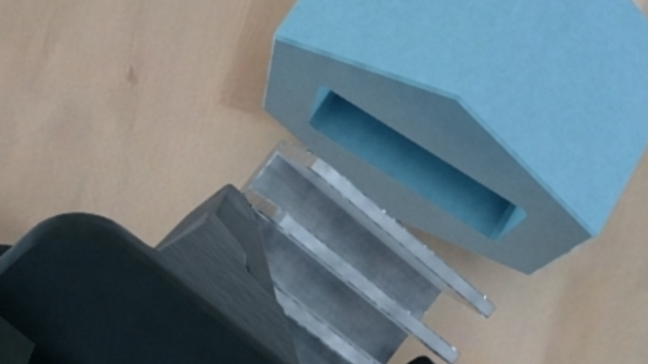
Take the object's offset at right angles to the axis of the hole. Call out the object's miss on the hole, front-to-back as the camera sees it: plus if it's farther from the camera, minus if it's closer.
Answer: -12.5 mm
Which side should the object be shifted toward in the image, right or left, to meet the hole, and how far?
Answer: Left, 1.6 mm
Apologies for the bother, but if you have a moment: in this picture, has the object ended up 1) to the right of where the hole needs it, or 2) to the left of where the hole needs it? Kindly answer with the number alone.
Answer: 1
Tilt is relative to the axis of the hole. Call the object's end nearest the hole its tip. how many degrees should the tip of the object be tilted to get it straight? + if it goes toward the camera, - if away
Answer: -11°
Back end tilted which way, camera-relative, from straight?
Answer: Away from the camera.
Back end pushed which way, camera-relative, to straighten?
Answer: Toward the camera.
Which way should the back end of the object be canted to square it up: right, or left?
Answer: It should be canted right.
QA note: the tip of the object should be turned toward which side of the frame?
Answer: Left
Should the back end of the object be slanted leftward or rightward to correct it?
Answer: It should be slanted rightward.
